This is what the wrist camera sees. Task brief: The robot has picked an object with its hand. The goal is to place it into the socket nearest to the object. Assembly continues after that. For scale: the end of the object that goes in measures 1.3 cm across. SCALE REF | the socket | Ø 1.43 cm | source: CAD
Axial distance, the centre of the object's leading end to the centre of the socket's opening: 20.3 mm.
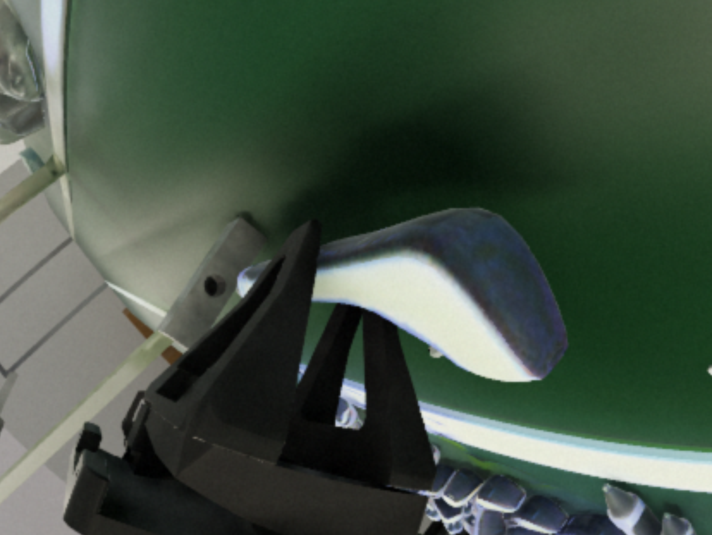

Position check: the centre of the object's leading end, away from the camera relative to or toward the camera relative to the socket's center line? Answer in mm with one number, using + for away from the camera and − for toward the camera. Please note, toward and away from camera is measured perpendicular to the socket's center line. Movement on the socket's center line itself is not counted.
7.9
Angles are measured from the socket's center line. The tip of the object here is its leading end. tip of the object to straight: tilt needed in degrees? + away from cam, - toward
-2.0°
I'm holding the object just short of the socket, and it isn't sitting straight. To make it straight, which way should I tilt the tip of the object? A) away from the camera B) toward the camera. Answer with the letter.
B
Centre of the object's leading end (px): x=238, y=289
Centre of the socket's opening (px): x=215, y=285
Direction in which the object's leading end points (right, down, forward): [-0.43, 0.20, 0.88]
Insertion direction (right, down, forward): [-0.47, 0.19, 0.86]
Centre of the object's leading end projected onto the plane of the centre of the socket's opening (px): x=227, y=290
